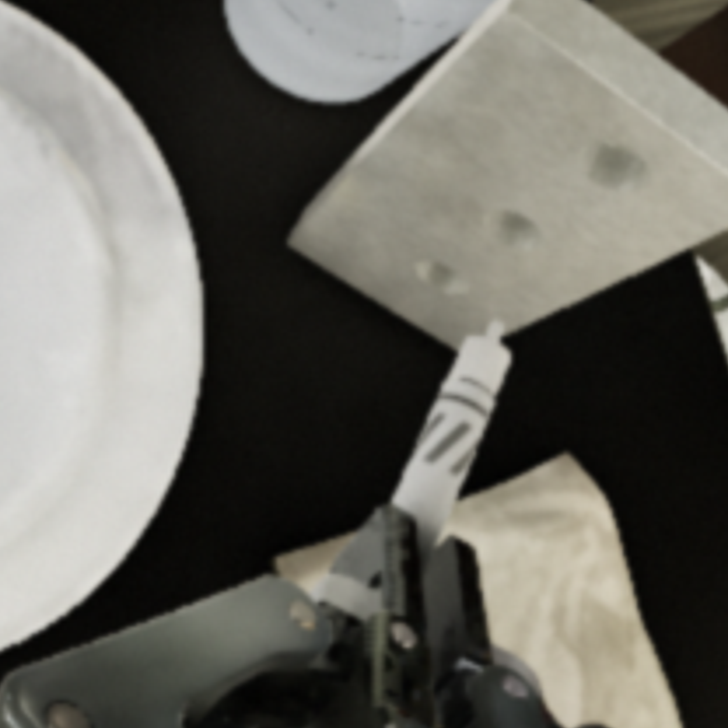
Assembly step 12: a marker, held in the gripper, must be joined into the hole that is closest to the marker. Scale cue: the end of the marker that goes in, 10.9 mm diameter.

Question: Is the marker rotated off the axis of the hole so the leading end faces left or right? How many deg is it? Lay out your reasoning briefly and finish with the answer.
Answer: Leading end at [499, 321]
30 mm back along its center line: [450, 438]
If it were straight, that would be at [449, 438]
The difference has a component of 1.0 px right
At about 4.73 px/mm, that's 1.0 / 4.73 = 0.2 mm
Its rear end leans asin(0.2 / 30) = 0° that way
So: 0 deg
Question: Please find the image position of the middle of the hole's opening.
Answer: [514, 230]
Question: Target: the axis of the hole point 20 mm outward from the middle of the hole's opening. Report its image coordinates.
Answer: [482, 300]
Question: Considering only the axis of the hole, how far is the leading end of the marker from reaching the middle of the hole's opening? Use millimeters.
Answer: 23.3 mm
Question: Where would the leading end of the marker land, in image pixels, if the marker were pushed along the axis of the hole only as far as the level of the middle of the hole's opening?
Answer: [535, 239]
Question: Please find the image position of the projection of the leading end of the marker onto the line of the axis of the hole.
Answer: [477, 312]
